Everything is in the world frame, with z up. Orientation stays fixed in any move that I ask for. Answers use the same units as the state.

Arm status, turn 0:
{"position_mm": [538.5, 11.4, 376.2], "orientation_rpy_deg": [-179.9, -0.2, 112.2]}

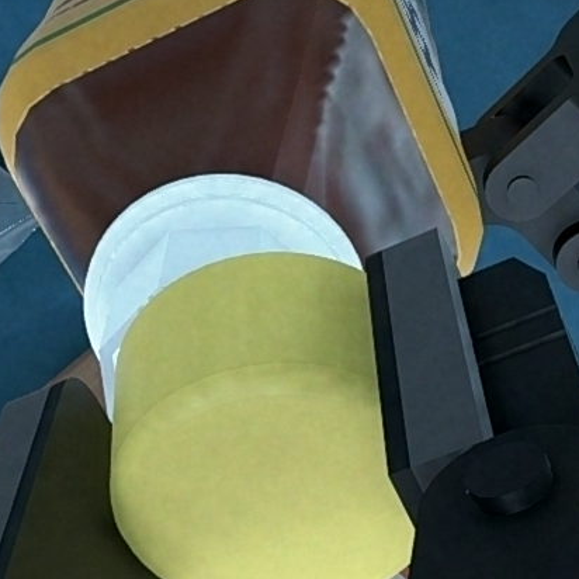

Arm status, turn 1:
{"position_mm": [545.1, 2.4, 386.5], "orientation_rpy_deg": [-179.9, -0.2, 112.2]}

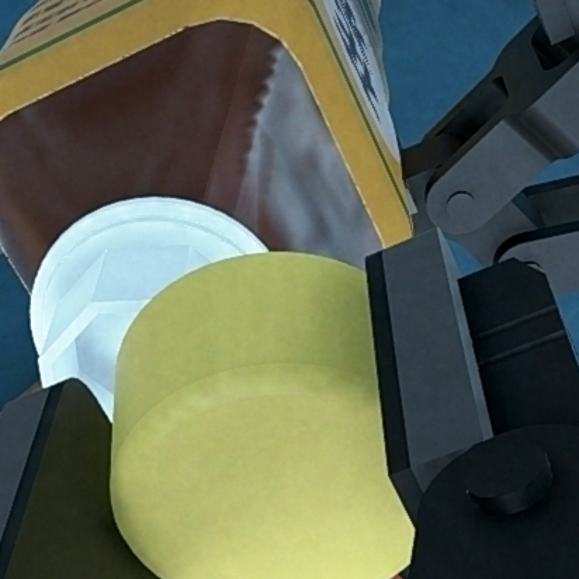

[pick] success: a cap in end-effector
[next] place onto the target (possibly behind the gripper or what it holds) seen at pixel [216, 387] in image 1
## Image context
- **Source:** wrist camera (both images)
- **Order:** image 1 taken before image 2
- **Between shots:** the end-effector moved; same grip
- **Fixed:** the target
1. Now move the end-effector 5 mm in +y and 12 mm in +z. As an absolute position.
[545.1, 7.4, 398.5]
